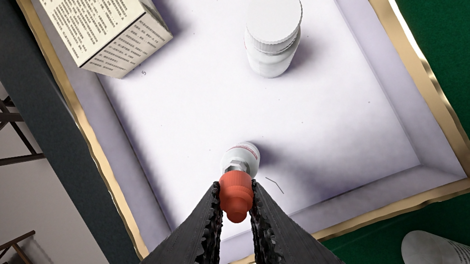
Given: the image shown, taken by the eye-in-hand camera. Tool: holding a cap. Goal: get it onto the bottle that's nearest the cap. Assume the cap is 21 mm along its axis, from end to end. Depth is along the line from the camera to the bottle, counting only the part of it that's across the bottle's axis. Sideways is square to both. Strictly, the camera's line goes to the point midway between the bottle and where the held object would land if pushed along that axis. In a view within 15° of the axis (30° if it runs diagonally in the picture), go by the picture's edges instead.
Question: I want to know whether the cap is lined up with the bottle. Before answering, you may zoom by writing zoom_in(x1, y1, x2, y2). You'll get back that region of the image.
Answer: zoom_in(190, 140, 290, 240)
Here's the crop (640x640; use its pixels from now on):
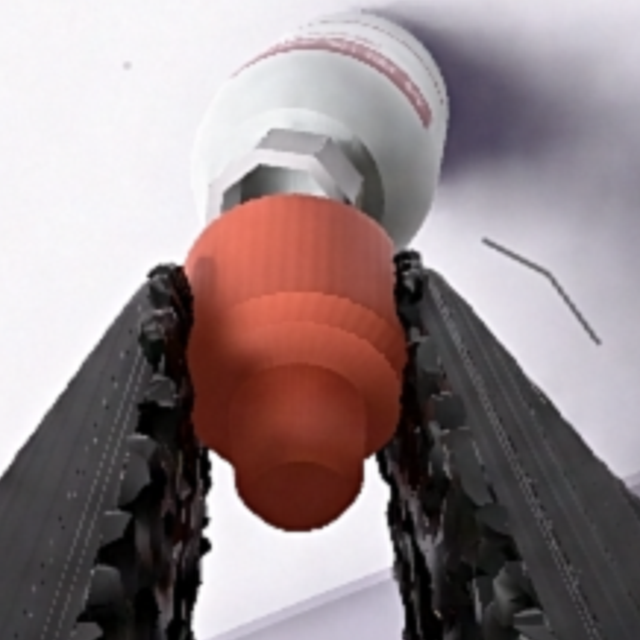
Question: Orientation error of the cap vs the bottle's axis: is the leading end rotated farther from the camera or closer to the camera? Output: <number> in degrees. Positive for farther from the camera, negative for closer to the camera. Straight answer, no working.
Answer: -14
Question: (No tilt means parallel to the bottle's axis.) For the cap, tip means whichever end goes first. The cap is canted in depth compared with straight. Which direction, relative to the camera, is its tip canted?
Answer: Toward the camera
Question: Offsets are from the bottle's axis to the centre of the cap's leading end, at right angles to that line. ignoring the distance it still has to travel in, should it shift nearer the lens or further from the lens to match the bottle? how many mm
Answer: nearer the lens, 1 mm
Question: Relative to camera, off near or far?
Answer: Far
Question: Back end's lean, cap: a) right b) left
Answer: a
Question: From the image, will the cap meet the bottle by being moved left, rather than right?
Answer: Yes
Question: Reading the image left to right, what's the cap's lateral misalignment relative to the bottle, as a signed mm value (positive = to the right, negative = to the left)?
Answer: +4 mm
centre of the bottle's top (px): (277, 225)
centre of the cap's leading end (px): (292, 286)
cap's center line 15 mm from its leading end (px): (297, 426)
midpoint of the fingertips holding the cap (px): (291, 320)
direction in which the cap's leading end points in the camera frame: [-0.02, -0.40, 0.92]
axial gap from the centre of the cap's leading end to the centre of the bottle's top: 9 mm
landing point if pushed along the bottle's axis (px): (307, 252)
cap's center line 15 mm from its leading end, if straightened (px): (259, 361)
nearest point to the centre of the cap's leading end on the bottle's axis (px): (259, 256)
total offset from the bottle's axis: 4 mm
